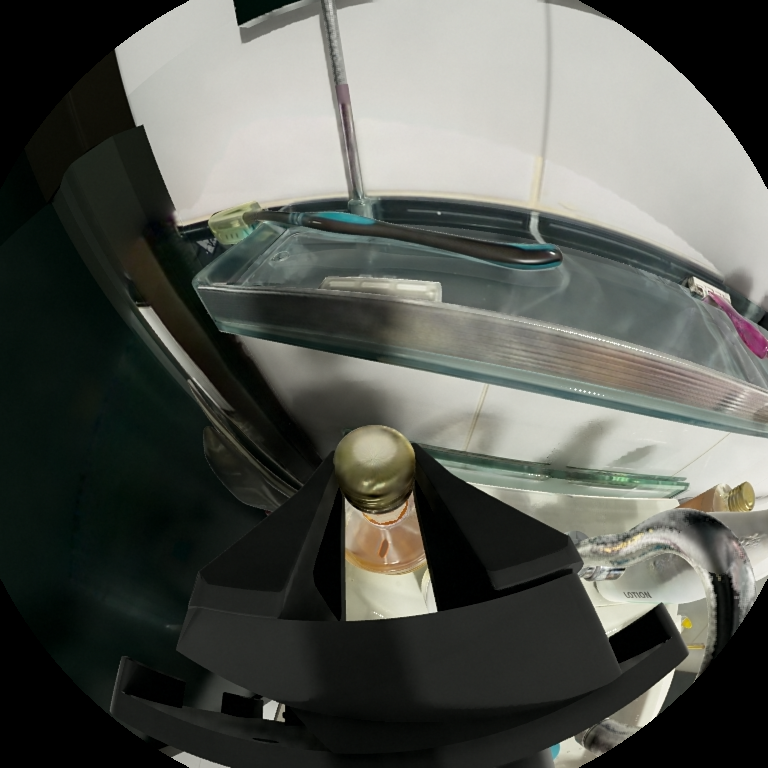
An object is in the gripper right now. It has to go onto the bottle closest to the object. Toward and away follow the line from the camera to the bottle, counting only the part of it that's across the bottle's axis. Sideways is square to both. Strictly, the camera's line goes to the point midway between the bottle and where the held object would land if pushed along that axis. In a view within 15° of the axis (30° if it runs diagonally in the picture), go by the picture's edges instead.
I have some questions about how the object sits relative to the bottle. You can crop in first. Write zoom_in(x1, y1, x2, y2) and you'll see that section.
zoom_in(300, 410, 450, 560)
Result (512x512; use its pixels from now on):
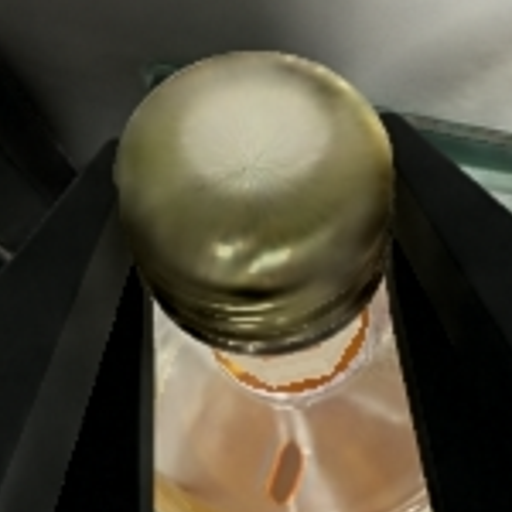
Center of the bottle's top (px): (276, 291)
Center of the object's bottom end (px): (263, 236)
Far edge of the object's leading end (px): (222, 132)
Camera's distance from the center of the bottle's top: 14.8 cm
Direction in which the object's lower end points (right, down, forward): [0.01, 0.64, 0.77]
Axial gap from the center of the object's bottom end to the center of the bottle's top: 32.4 mm
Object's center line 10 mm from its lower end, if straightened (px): (252, 207)
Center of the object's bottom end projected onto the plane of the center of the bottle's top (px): (290, 305)
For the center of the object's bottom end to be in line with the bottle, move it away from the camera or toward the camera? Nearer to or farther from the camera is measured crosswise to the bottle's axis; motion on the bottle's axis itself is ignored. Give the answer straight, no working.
Away
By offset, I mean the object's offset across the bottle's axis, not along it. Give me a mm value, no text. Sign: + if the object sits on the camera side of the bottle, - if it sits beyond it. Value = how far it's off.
2.7
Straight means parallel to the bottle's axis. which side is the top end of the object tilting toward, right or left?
right
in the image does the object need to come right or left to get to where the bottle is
left
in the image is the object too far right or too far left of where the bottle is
too far right
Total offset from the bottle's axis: 2.9 mm
